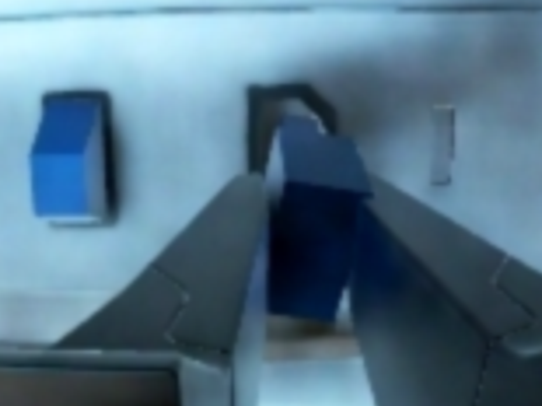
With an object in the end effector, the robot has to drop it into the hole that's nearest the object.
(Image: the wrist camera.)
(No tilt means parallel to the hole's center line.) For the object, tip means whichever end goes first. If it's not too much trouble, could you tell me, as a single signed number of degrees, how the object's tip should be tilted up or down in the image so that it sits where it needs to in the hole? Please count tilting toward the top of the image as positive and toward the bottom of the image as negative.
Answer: -13°
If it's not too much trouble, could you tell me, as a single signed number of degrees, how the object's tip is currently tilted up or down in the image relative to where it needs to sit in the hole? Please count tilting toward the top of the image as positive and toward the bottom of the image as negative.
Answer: +13°
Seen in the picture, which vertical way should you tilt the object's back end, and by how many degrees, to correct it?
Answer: Up, 13°
